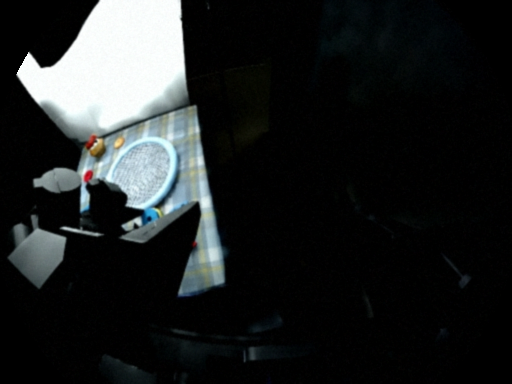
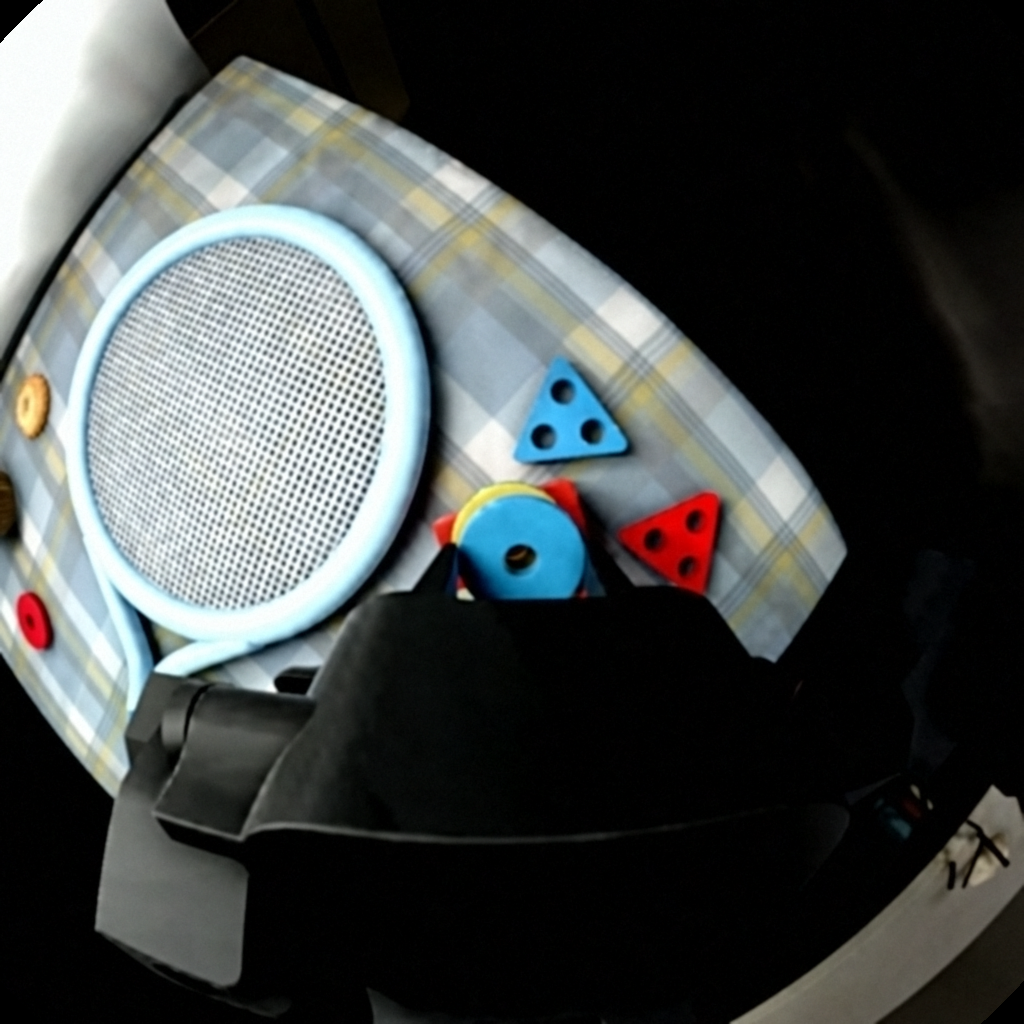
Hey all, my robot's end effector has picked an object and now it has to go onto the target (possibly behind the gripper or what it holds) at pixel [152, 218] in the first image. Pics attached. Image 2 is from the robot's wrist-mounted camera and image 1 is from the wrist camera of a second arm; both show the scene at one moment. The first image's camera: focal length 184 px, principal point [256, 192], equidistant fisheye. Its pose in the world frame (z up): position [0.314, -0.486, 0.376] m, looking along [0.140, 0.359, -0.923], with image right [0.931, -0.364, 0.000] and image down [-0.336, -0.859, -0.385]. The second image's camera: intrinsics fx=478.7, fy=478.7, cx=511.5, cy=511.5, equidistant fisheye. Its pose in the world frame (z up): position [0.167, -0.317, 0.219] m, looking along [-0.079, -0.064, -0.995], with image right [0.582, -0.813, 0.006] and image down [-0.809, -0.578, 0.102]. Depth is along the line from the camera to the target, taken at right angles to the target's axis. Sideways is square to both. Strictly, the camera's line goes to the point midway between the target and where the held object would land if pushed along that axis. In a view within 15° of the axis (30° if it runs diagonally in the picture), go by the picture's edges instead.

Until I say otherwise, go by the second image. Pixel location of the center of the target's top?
[511, 543]
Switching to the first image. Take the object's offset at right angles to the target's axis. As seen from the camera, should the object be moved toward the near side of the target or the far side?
far
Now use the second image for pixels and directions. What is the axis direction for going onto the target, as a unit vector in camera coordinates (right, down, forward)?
[-0.01, -0.10, 0.99]
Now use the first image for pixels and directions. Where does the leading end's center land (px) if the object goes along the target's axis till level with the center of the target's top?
[152, 220]
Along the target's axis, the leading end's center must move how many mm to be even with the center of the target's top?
5.5 mm
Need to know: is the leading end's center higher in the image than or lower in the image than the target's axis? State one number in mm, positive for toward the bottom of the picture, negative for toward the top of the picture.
+3.2
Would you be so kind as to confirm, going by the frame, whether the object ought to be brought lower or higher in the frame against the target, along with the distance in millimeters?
Higher, 3.2 mm
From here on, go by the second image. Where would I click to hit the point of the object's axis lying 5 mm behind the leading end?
[521, 558]
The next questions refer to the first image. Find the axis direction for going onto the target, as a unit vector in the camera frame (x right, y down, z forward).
[0.00, 0.39, 0.92]
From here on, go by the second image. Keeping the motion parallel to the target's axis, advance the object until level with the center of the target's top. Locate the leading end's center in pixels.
[520, 550]
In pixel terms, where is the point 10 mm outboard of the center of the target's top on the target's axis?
[512, 548]
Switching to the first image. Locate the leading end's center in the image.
[151, 219]
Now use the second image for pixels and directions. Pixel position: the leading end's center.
[520, 553]
